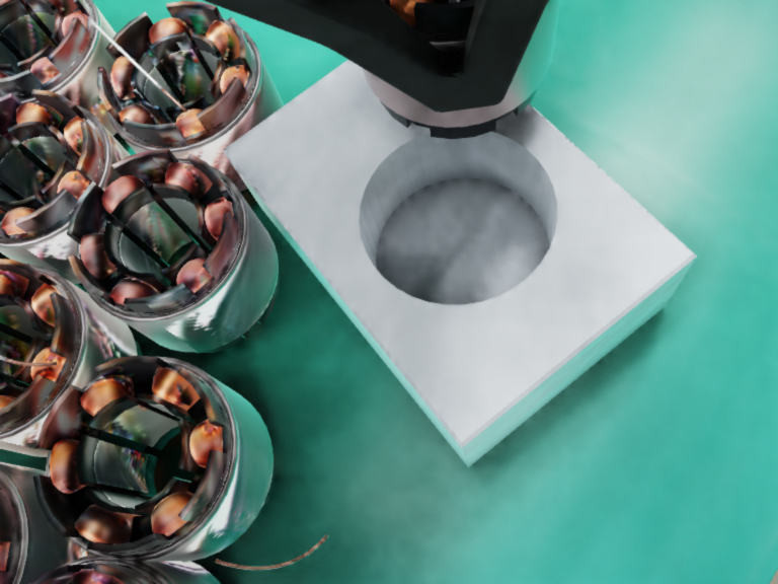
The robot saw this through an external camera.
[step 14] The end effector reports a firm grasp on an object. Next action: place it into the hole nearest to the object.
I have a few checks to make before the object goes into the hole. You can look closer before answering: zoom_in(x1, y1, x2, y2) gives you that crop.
zoom_in(260, 0, 740, 480)
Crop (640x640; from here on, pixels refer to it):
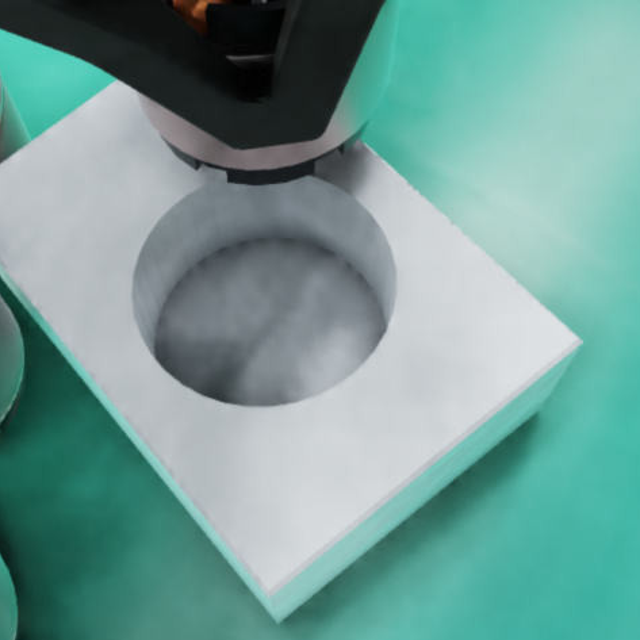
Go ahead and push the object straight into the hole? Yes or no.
No. Shift the object 4 mm left and 34 mm towards the camera. Then guide it straight in.
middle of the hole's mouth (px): (261, 282)
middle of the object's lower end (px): (262, 88)
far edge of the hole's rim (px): (250, 170)
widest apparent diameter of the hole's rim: 266 px
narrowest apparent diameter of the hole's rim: 235 px
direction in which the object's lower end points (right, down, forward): [0.13, 0.35, 0.93]
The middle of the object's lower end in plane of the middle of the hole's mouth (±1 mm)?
no
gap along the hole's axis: 9 mm
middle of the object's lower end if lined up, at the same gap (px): (258, 257)
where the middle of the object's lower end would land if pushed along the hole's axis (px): (265, 119)
